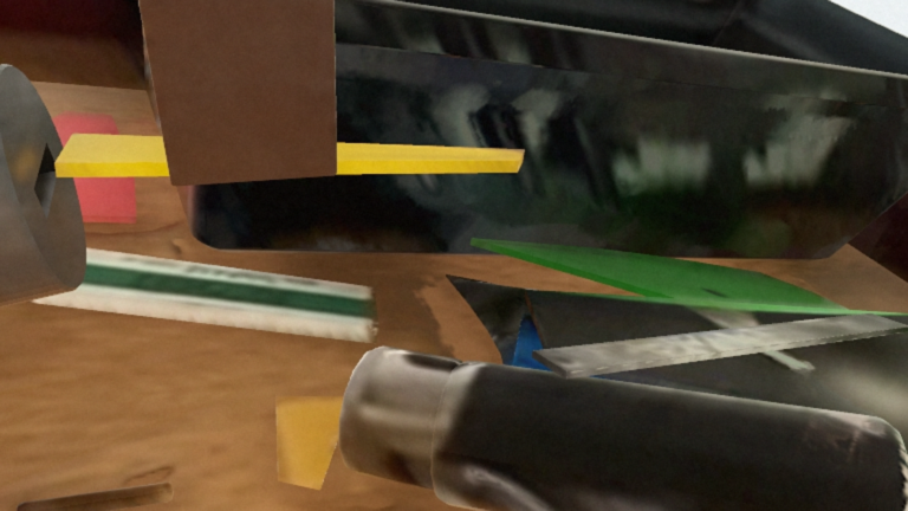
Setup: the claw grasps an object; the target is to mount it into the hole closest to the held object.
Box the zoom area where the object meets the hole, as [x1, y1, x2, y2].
[0, 50, 210, 260]
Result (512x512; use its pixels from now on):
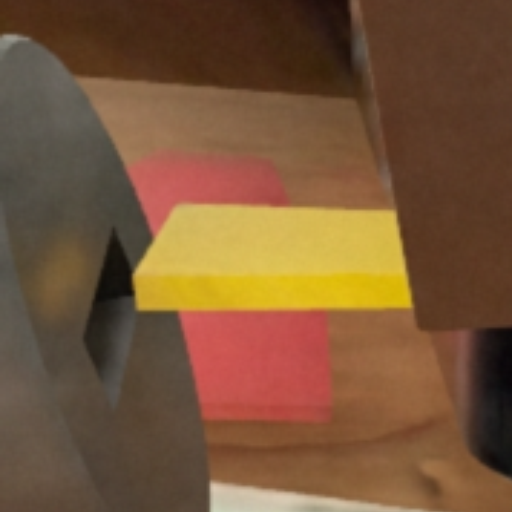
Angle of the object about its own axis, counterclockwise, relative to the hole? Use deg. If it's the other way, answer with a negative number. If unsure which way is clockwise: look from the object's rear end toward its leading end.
-6
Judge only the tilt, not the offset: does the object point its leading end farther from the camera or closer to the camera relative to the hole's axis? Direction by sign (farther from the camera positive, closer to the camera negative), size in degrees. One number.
0
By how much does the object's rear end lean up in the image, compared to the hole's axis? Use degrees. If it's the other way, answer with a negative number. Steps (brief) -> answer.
Leading end at (157, 254)
10 mm back along its center line: (309, 256)
If it were straight, that would be at (303, 225)
The difference has a component of 31.6 px down in the image
At about 14.26 px/mm, that's 31.6 / 14.26 = 2.2 mm
Its rear end leans asin(2.2 / 10) = 13° that way, so its leading end points up in the image
Answer: -13
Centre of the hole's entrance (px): (114, 315)
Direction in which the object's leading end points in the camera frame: [-0.97, 0.02, -0.25]
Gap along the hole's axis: 4.3 mm
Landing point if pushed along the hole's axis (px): (93, 266)
